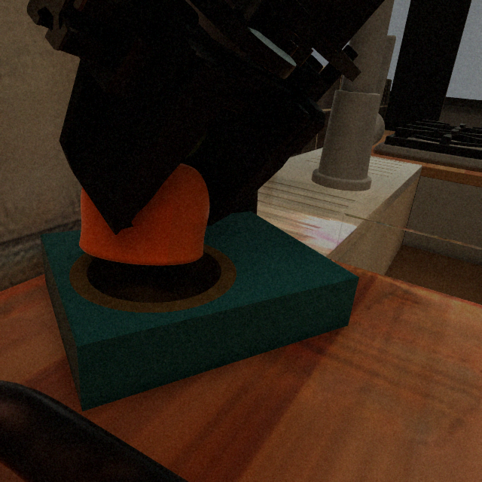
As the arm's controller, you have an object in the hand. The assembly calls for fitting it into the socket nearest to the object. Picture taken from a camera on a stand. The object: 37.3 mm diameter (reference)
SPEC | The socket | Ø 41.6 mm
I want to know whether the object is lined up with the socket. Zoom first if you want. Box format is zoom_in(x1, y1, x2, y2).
zoom_in(0, 70, 280, 350)
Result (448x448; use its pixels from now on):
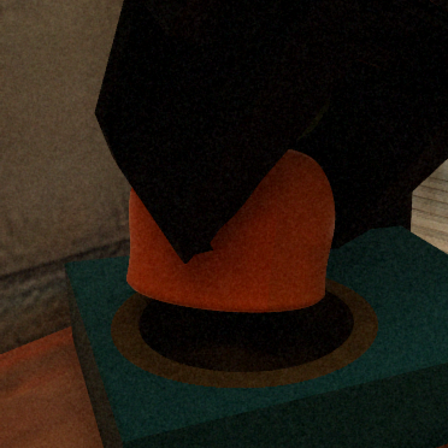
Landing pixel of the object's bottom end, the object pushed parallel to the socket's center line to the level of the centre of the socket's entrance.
(229, 319)
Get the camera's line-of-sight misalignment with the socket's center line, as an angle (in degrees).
62.7
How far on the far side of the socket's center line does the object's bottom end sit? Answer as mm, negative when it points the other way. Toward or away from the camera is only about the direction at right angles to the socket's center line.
-1.4
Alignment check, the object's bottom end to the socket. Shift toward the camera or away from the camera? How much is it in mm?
1.4 mm away
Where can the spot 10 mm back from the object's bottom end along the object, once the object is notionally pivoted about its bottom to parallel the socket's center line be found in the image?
(228, 238)
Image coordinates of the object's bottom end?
(229, 287)
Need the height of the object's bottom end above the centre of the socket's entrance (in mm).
6.9
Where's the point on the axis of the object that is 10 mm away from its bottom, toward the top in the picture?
(233, 236)
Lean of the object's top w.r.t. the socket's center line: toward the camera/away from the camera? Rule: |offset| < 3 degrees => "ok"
away
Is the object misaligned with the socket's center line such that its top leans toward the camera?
no
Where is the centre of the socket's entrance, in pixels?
(249, 316)
